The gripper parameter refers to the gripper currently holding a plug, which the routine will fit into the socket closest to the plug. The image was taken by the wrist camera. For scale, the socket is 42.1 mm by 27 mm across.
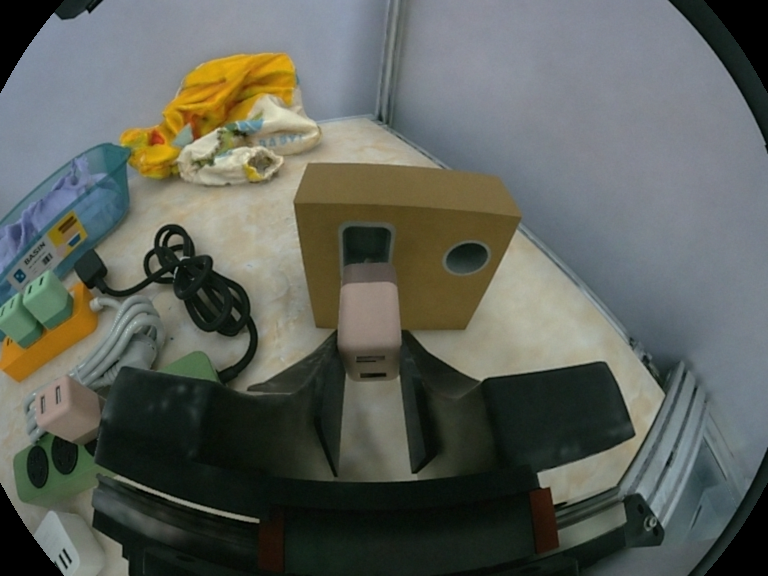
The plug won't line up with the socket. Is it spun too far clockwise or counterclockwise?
It's spun 6° too far counterclockwise.
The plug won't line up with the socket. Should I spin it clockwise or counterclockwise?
Spin it 6° clockwise.
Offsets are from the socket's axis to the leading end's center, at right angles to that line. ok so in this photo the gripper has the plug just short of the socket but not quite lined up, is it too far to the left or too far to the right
too far to the right
